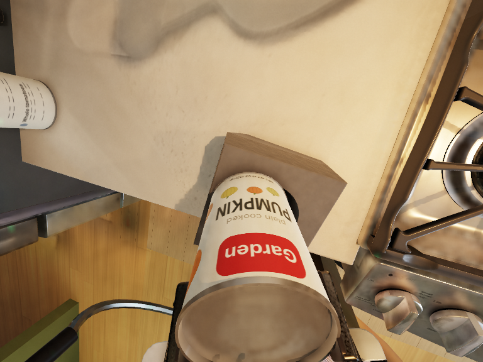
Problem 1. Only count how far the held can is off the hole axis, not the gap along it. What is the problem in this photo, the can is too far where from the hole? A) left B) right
A

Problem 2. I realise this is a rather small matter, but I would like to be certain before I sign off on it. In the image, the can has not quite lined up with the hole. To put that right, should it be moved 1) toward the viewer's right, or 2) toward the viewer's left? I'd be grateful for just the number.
1

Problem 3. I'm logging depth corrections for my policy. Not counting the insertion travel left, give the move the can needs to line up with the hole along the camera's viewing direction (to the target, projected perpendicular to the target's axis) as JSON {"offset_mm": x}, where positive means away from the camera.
{"offset_mm": 15.3}

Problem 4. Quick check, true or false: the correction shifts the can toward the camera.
False
